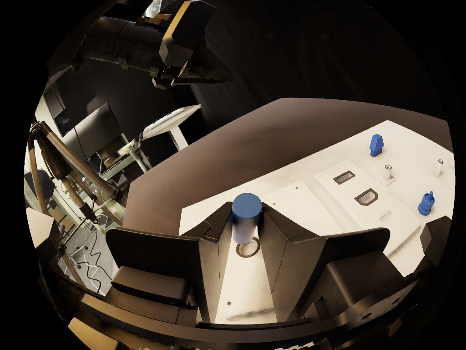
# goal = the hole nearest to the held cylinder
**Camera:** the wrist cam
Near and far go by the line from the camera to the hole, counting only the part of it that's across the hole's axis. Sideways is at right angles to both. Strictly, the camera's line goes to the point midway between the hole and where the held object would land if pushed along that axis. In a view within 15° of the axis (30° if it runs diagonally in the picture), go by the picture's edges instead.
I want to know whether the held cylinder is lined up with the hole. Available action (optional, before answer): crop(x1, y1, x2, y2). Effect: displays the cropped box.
crop(170, 160, 290, 280)
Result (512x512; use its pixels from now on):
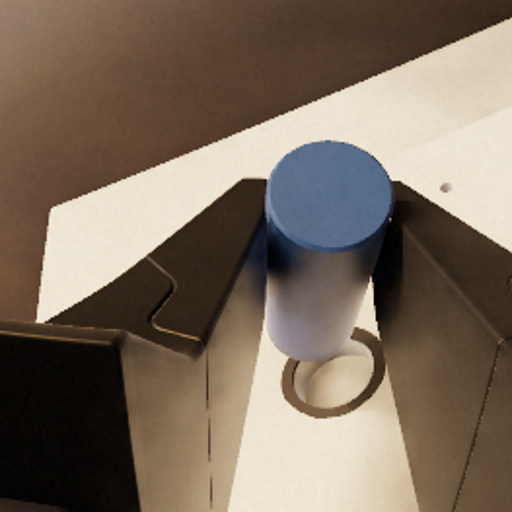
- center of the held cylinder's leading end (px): [309, 321]
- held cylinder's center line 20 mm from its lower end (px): [316, 280]
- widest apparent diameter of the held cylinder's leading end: 88 px
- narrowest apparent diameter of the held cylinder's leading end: 81 px
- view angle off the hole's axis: 36°
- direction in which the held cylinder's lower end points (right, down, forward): [-0.01, 0.63, 0.78]
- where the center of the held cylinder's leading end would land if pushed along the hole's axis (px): [339, 370]
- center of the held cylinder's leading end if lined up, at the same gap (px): [301, 321]

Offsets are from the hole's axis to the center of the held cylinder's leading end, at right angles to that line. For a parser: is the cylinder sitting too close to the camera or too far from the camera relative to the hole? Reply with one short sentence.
It is too close to the camera.

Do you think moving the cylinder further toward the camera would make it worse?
Yes

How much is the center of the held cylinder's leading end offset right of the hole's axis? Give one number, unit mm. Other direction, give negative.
+1.3

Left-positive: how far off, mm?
-1.3 mm

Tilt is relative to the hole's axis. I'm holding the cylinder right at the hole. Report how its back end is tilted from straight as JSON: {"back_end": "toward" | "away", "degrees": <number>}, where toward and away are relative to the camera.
{"back_end": "toward", "degrees": 25}

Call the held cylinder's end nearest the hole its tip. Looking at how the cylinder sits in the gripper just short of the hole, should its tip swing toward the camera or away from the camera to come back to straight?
Its tip should swing 25° toward the camera.

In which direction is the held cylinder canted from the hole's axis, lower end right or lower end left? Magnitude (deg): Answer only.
12° left

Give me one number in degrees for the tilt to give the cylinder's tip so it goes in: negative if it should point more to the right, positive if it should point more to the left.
-12°
